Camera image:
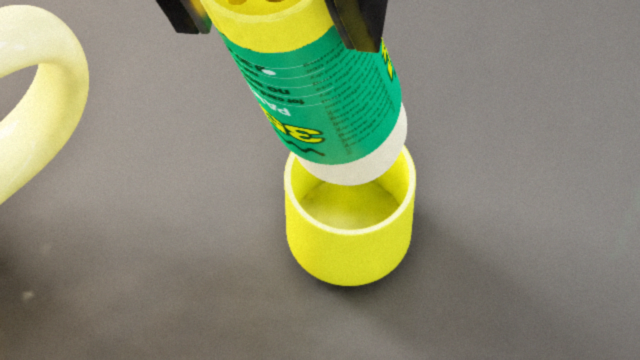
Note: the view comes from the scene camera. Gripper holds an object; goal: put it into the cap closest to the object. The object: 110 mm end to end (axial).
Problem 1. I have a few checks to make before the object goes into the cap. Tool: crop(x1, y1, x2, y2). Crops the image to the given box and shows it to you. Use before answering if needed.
crop(130, 0, 490, 360)
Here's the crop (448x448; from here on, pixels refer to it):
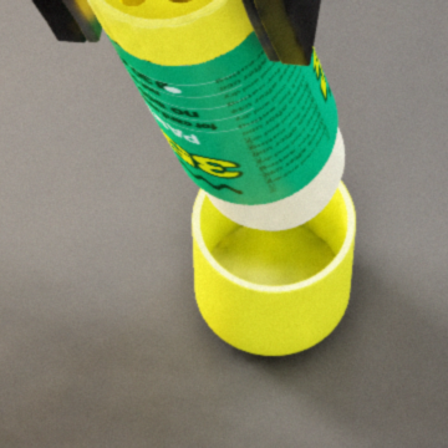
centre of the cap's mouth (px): (273, 220)
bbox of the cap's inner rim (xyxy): [200, 155, 347, 285]
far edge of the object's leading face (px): (275, 105)
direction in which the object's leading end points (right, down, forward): [0.17, 0.30, 0.94]
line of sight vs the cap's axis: 28.1 degrees
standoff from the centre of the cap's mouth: 11 mm
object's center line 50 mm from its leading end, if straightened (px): (278, 25)
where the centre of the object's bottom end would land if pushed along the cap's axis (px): (275, 197)
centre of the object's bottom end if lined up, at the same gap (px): (274, 191)

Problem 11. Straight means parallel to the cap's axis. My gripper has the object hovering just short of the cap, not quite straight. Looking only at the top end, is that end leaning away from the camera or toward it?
Toward the camera.

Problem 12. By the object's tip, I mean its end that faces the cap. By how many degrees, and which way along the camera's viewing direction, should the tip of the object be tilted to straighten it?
10.4° toward the camera

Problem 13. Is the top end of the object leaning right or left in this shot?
Left.

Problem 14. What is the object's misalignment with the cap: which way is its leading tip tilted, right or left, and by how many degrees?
Right, 9.3 degrees

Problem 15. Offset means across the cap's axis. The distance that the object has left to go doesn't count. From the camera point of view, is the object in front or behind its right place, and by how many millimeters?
Behind, 5 mm
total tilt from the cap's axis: 13.9 degrees
